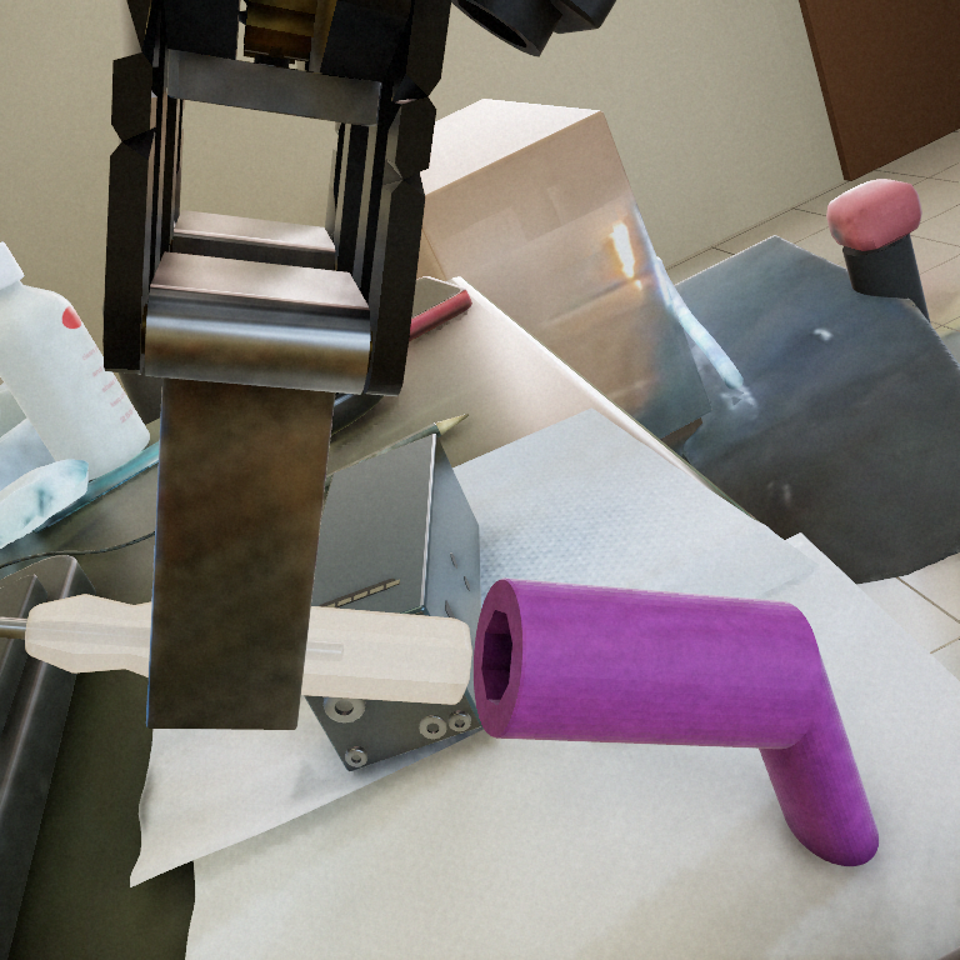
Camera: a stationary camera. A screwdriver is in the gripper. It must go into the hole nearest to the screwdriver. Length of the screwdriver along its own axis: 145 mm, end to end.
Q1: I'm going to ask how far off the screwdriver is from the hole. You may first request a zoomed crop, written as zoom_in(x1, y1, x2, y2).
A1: zoom_in(250, 480, 600, 830)
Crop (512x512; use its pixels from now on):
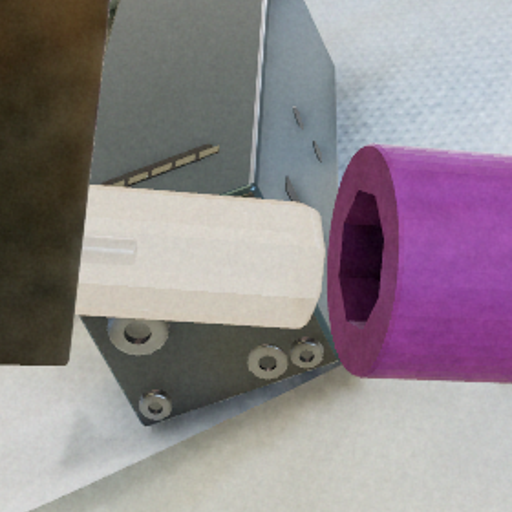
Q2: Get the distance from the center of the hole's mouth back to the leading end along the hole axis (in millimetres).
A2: 7.4
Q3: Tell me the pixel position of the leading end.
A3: [311, 265]
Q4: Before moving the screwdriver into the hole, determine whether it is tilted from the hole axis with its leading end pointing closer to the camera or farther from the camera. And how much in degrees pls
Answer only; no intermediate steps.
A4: 1° closer
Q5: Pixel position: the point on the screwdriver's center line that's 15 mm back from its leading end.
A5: [192, 256]
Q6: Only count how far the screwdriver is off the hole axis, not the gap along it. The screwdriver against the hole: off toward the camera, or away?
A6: toward the camera
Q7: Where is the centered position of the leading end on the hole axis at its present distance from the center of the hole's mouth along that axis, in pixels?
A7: [305, 255]
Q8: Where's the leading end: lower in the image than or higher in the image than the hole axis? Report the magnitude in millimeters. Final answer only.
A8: 1.2 mm lower
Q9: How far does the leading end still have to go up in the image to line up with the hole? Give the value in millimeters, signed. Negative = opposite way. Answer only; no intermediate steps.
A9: +1.2
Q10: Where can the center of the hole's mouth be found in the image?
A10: [360, 258]
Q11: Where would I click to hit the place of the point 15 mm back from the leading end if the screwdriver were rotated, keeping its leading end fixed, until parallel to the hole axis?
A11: [193, 258]
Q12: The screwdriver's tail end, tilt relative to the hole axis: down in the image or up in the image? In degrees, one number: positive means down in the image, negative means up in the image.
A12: -1
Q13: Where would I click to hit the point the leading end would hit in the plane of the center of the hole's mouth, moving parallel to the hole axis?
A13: [367, 268]
